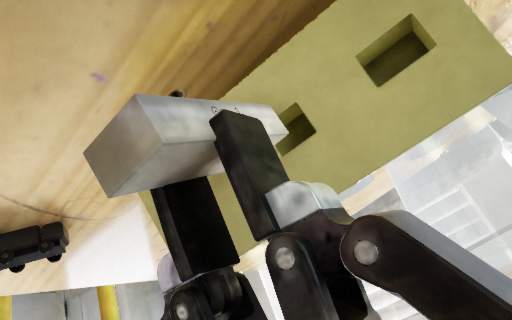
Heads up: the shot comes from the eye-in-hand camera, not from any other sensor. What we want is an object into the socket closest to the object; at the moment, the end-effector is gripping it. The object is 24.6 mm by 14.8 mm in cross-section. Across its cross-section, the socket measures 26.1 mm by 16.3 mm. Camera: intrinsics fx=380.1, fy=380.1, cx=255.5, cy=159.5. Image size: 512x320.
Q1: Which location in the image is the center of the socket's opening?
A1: [282, 134]
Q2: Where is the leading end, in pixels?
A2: [258, 136]
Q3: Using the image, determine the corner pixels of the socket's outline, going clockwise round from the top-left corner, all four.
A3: [251, 136], [296, 101], [317, 132], [269, 165]
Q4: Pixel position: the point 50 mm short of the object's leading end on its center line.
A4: [184, 142]
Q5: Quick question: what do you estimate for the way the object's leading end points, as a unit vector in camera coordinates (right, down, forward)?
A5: [0.45, -0.09, 0.89]
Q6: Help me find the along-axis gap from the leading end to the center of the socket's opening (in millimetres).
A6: 12.2 mm
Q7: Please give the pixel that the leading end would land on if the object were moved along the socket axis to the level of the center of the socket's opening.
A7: [268, 137]
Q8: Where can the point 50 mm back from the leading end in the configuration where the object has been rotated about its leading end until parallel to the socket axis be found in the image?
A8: [193, 132]
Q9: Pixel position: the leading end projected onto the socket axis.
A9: [273, 133]
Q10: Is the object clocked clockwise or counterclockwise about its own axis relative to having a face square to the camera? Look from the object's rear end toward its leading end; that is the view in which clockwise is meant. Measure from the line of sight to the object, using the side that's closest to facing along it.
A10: Counterclockwise
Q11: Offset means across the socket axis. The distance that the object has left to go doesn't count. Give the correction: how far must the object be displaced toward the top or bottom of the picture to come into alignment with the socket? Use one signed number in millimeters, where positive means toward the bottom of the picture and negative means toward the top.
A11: -2.0 mm
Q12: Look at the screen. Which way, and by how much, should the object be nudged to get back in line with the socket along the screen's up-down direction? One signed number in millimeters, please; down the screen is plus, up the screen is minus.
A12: -2.0 mm
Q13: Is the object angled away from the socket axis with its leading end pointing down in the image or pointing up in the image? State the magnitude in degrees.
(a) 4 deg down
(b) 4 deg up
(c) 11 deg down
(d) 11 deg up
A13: b
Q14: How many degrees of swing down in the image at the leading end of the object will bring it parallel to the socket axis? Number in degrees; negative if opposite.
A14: 4
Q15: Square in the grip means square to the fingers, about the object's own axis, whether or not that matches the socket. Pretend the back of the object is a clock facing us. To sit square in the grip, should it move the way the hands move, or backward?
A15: It should move the way the hands move, 5°.
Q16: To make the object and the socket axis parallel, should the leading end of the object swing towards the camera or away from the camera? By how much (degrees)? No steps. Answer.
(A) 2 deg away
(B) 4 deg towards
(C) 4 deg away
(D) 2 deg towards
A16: C
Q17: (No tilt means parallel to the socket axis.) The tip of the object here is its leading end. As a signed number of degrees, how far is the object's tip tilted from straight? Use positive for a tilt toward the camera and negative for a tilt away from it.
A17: +4°
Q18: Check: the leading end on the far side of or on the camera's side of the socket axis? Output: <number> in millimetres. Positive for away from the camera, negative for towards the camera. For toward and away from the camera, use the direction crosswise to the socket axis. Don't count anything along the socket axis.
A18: 6.5
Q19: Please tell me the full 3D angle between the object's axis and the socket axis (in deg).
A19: 5 deg
